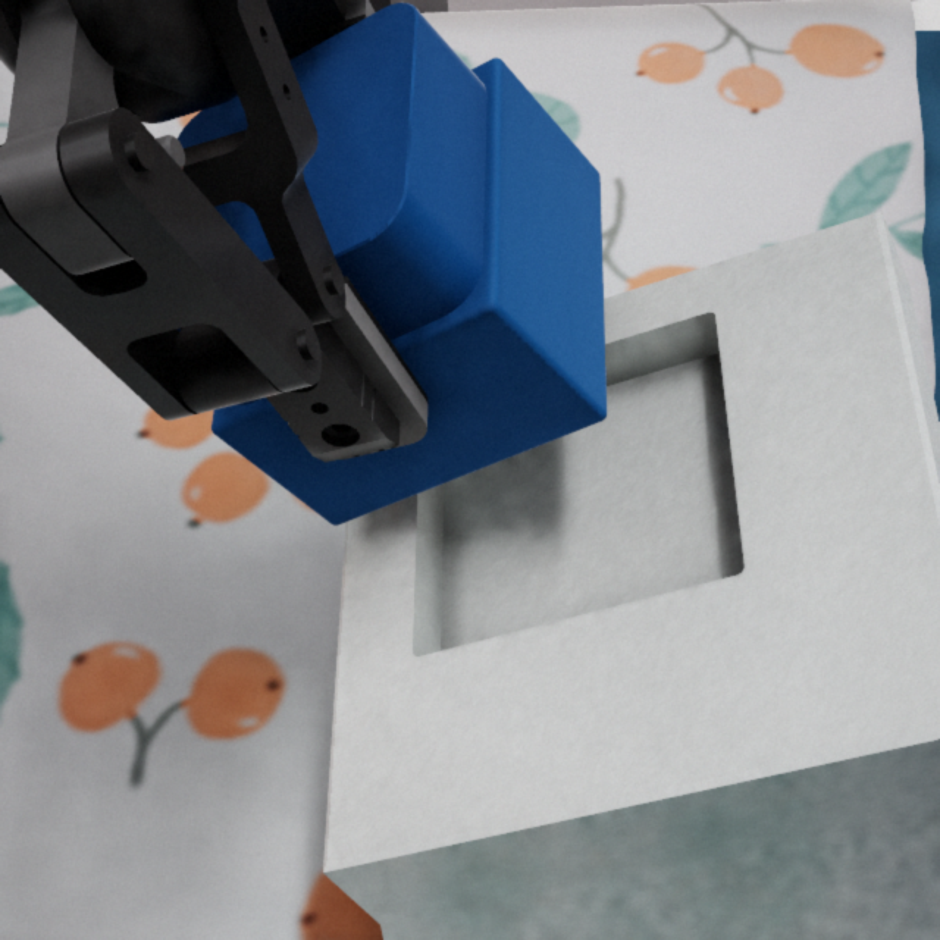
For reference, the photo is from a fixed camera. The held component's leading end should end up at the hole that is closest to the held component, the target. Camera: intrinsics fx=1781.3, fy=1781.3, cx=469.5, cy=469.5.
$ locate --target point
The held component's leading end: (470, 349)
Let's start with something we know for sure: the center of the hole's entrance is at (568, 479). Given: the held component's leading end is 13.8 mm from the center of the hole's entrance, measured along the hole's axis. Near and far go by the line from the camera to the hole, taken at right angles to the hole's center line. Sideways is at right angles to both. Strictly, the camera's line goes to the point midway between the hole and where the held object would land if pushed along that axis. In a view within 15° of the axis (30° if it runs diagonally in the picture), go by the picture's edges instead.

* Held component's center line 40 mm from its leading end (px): (345, 231)

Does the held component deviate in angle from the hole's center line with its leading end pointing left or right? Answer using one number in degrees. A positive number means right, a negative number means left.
10

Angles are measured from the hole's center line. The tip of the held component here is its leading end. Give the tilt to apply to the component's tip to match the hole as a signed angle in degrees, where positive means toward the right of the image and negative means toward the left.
-10°

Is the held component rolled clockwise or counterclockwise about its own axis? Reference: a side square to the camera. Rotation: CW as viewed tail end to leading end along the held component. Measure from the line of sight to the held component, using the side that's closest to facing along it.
Clockwise

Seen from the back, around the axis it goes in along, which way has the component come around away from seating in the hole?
Clockwise

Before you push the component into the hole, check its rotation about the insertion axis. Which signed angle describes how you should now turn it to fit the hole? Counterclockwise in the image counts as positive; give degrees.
+3°
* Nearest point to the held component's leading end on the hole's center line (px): (539, 435)
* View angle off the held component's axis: 52°

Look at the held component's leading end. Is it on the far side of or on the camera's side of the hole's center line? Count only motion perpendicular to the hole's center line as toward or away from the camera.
Far side

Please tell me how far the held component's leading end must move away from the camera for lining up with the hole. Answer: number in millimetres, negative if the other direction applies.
-31.1
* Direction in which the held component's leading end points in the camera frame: [0.57, 0.50, 0.65]

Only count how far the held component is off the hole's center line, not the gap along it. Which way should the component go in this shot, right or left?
It should go right.

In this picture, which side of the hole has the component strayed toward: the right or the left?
It has strayed toward the left.
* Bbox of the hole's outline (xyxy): [412, 310, 745, 658]
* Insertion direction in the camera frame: [0.42, 0.59, 0.69]
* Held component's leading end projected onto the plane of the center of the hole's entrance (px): (498, 392)
